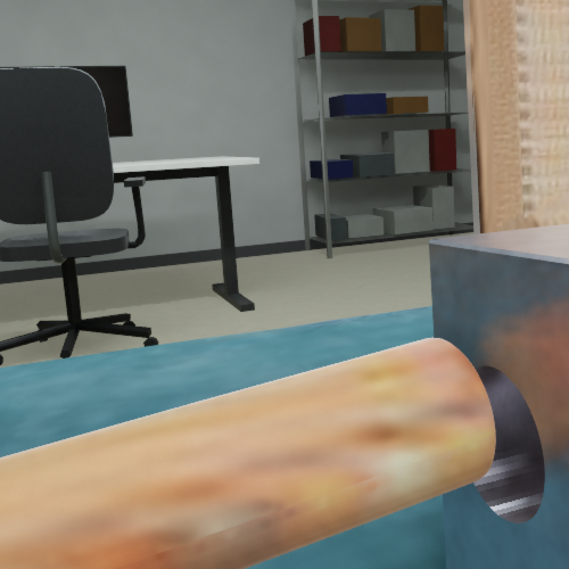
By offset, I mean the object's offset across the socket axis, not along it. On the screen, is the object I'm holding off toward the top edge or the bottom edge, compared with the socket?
top
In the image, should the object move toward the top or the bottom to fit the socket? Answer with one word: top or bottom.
bottom
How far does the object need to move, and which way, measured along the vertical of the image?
7.7 mm toward the bottom
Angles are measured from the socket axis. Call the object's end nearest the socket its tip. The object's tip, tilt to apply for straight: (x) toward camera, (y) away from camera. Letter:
x
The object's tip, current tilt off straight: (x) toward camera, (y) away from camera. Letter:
y
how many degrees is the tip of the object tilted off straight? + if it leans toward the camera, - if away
-2°
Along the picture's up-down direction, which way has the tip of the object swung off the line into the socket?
Upward
